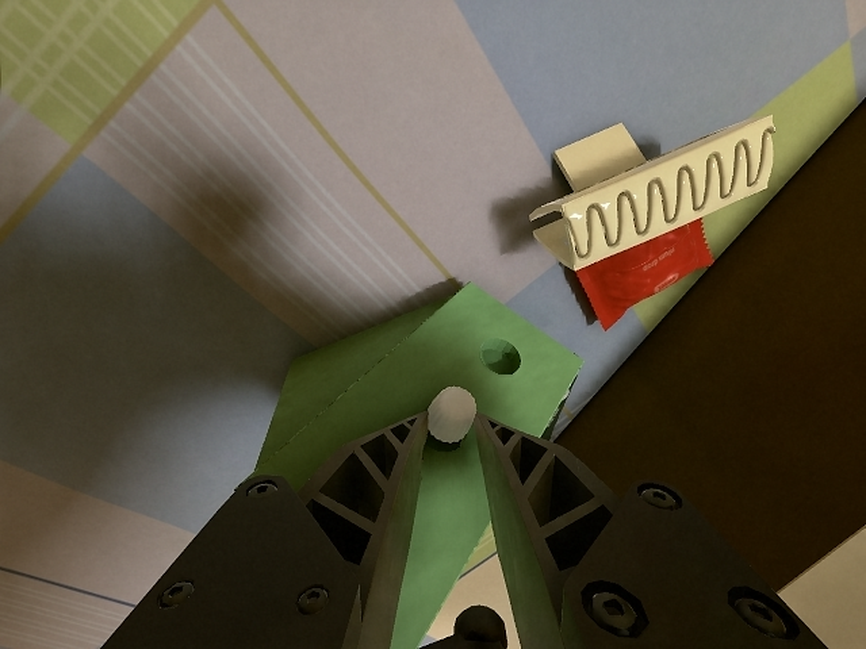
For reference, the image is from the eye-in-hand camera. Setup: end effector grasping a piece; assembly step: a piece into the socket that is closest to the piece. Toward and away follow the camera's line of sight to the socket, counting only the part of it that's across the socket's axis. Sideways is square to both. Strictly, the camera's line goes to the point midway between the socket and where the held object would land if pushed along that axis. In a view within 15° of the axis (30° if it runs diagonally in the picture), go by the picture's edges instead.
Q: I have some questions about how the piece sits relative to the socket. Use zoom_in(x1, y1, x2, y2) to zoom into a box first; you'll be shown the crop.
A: zoom_in(380, 360, 520, 500)
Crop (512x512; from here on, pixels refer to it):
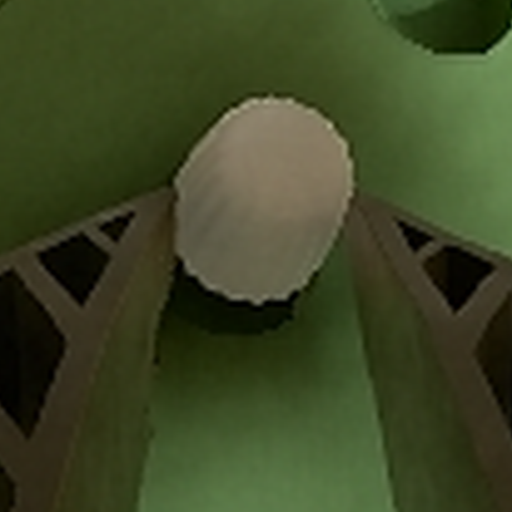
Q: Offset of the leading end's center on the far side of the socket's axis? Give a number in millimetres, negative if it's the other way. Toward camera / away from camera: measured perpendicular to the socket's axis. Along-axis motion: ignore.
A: 1.7
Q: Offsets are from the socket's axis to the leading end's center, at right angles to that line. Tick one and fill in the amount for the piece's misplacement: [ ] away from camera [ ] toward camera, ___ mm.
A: Away from camera, 1.7 mm
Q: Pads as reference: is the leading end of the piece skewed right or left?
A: left
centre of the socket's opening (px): (230, 242)
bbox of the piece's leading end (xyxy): [165, 144, 328, 303]
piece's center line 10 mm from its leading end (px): (274, 175)
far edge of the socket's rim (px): (274, 171)
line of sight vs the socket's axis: 25°
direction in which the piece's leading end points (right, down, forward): [-0.20, 0.61, 0.77]
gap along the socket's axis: 2.1 mm
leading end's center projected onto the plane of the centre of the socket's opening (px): (242, 229)
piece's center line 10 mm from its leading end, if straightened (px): (274, 176)
